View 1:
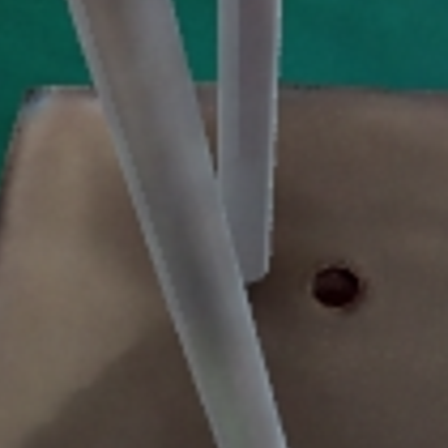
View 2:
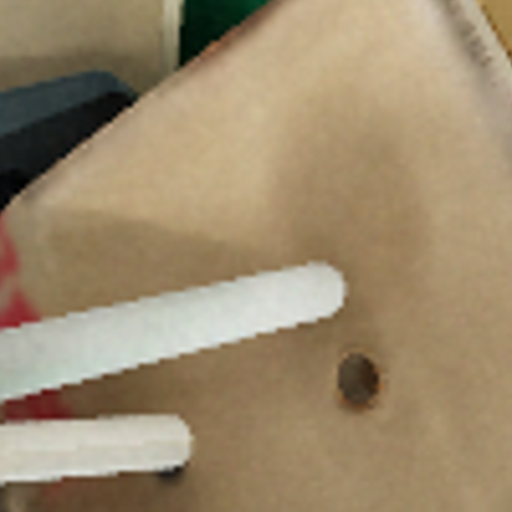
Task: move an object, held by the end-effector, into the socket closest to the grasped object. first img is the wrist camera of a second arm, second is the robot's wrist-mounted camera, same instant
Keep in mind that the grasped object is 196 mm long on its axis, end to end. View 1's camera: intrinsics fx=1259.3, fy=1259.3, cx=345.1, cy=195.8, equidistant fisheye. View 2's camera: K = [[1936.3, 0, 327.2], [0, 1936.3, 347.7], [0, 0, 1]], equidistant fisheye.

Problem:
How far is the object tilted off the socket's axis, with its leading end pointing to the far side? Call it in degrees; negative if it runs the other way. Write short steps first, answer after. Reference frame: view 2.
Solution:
Leading end at (325, 288)
30 mm back along its center line: (139, 332)
If it were straight, that would be at (109, 310)
The difference has a component of 24.9 px to the near side
At about 10.03 px/mm, that's 24.9 / 10.03 = 2.5 mm
Its back end leans asin(2.5 / 30) = 5° that way, so its leading end points to the far side
Answer: 5
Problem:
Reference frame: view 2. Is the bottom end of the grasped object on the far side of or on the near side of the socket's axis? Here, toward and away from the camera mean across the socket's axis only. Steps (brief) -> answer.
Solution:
View 2: leading end at (325, 288), socket at (357, 378)
View 1: leading end at (243, 268), socket at (335, 286)
Let g be the gap along the axis, d the offset away from view 2's camera, and s the offset downward in view 2
s ≈ -8.4 mm
In view 2 it looks 1.5 mm out along the axis: 0.55 g + 0.84 d + 0.04 s = 1.5
In view 1 it looks 2.0 mm out along the axis: 0.58 g - 0.74 d - 0.35 s = 2.0
Solving: g = 0.6 mm, d = 1.8 mm
Answer: far side
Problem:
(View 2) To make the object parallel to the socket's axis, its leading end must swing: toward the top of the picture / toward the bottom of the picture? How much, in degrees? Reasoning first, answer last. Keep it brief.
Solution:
Leading end at (325, 288)
30 mm back along its center line: (139, 332)
If it were straight, that would be at (109, 310)
The difference has a component of 26.5 px toward the bottom of the picture
At about 13.05 px/mm, that's 26.5 / 13.05 = 2.0 mm
Its back end leans asin(2.0 / 30) = 4° that way, so its leading end points toward the top of the picture
Answer: down, 4°
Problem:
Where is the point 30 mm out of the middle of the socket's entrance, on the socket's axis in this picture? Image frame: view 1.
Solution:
(324, 48)
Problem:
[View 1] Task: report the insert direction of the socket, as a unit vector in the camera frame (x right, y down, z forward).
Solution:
[0.02, 0.63, 0.77]
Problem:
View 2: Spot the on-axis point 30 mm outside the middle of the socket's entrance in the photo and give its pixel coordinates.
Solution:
(147, 415)
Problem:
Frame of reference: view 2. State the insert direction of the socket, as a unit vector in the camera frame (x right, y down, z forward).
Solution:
[0.55, -0.08, 0.83]
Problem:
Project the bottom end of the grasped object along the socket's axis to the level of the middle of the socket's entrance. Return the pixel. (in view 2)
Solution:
(329, 288)
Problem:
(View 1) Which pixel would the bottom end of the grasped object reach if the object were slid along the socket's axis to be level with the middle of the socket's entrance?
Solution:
(243, 272)
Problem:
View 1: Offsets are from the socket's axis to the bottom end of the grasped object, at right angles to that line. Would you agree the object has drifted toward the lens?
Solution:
No
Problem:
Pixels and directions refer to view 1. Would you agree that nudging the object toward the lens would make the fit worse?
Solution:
No
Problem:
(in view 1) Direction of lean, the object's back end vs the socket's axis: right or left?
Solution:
right
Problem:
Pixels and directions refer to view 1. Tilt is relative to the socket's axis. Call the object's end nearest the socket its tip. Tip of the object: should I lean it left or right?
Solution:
Right.
